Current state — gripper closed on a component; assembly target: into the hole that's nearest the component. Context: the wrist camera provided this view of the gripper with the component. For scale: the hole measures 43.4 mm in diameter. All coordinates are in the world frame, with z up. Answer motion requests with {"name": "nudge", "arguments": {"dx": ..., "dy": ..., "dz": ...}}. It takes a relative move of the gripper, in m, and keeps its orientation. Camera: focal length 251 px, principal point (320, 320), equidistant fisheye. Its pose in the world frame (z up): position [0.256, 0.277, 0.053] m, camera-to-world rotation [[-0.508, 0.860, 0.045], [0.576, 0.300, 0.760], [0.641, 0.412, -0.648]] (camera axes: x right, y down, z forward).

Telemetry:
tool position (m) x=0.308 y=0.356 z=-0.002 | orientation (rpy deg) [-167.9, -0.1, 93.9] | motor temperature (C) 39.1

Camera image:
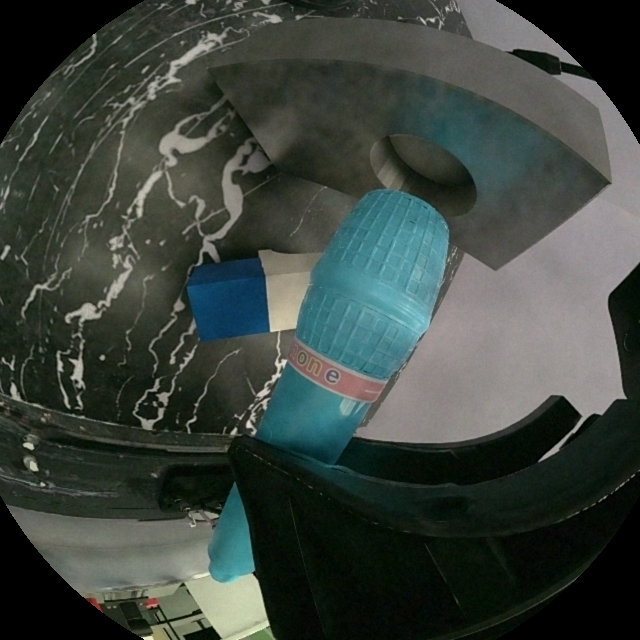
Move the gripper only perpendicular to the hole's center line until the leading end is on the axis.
{"name": "nudge", "arguments": {"dx": 0.000, "dy": -0.008, "dz": 0.004}}
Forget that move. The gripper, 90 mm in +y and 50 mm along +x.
{"name": "nudge", "arguments": {"dx": 0.050, "dy": 0.090, "dz": 0.000}}
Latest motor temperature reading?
39.1 C
